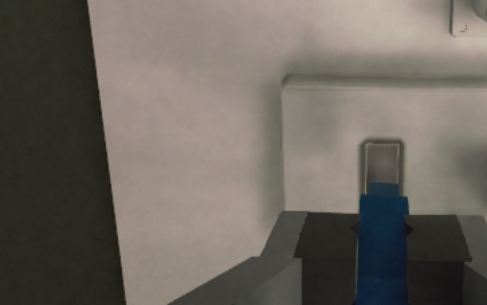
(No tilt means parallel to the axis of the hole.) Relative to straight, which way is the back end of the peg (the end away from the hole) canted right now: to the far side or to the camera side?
Camera side

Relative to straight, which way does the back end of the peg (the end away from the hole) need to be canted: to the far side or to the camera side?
Far side

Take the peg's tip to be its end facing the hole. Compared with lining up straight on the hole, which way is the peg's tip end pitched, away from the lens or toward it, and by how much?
Away from the lens, 6.9°
